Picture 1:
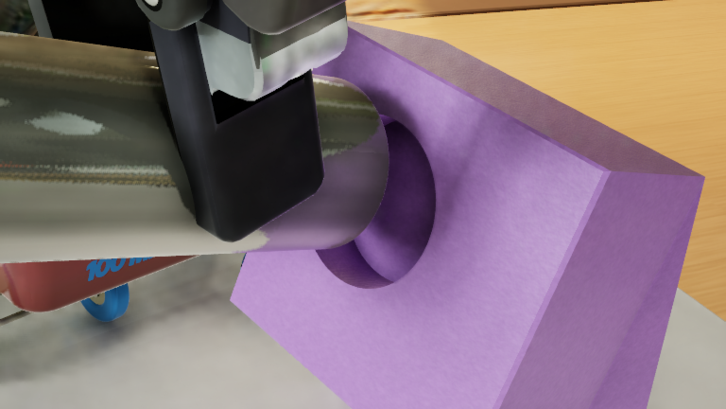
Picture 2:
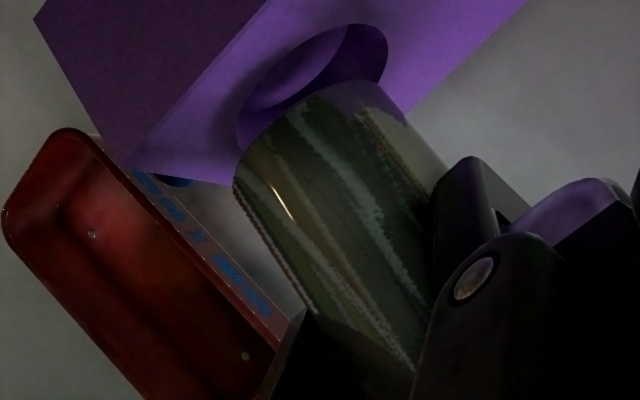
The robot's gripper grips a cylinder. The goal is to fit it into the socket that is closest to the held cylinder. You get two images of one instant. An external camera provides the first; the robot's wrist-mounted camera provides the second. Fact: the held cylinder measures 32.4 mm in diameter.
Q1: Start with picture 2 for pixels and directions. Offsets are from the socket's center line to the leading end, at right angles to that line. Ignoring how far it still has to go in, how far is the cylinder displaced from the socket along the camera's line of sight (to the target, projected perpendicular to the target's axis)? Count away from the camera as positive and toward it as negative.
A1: -3.9 mm
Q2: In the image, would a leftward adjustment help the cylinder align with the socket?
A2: No
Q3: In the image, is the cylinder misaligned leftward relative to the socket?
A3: Yes
